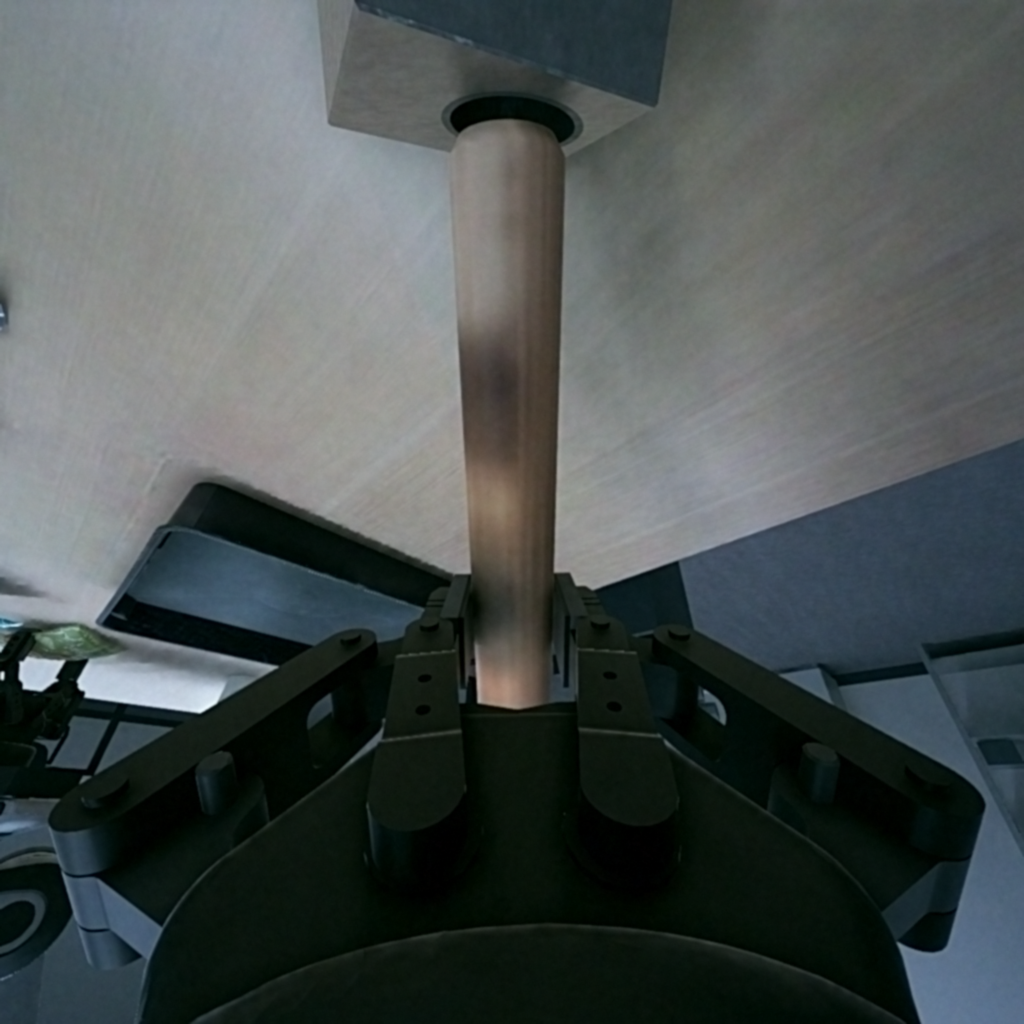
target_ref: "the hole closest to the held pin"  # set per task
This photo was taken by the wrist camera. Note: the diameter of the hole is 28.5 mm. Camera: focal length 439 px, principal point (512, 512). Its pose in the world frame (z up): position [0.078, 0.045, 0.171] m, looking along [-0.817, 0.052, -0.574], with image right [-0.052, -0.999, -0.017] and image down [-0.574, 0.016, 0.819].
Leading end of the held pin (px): (506, 140)
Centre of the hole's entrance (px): (512, 126)
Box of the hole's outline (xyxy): [449, 95, 575, 149]
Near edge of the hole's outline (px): (514, 96)
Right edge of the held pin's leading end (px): (559, 140)
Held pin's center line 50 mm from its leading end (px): (509, 371)
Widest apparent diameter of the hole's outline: 126 px
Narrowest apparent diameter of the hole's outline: 53 px
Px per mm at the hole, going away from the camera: 1.8
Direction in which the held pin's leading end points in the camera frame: [-0.01, -0.92, -0.39]
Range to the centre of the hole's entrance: 13.4 cm
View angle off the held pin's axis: 72°
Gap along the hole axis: 4 mm
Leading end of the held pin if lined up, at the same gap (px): (511, 145)
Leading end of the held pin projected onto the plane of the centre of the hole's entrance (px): (507, 120)
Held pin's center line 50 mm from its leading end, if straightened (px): (497, 371)
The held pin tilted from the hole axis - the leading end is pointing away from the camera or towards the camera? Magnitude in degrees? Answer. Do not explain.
0°
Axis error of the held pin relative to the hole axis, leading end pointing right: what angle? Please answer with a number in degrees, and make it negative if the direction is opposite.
-4
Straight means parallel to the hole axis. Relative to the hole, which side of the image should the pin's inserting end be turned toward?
Right
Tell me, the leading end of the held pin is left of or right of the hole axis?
Left
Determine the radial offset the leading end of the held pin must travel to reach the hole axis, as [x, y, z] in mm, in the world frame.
[-1.6, -1.0, -2.4]
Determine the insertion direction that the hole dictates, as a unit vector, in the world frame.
[0.84, -0.09, -0.53]
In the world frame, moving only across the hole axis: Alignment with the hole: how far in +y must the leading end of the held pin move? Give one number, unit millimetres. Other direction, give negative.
-1
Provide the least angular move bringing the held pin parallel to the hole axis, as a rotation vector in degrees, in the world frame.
[-2, 0, -3]
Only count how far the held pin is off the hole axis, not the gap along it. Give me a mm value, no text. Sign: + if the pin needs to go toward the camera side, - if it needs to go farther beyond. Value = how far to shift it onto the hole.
-3
